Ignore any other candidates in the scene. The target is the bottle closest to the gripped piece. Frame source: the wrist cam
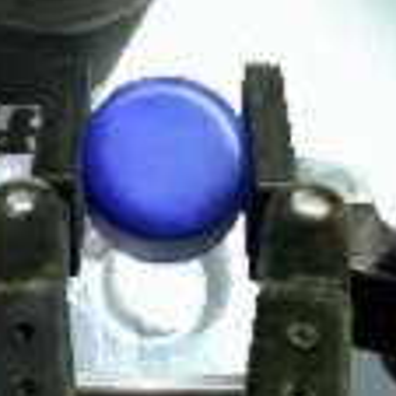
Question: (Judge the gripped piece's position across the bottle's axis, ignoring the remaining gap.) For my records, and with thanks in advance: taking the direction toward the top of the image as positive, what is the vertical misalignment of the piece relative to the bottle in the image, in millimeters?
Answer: +15.4 mm
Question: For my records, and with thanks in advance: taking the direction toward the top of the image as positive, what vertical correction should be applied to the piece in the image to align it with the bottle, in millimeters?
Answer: -15.4 mm
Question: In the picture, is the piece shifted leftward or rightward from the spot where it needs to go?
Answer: It's shifted leftward.
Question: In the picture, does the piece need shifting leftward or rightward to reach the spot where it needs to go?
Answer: It needs shifting rightward.
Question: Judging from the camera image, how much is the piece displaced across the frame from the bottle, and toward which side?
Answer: 2.7 mm toward the left
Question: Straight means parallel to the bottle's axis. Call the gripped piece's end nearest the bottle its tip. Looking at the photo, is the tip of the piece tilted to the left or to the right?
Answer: To the right.
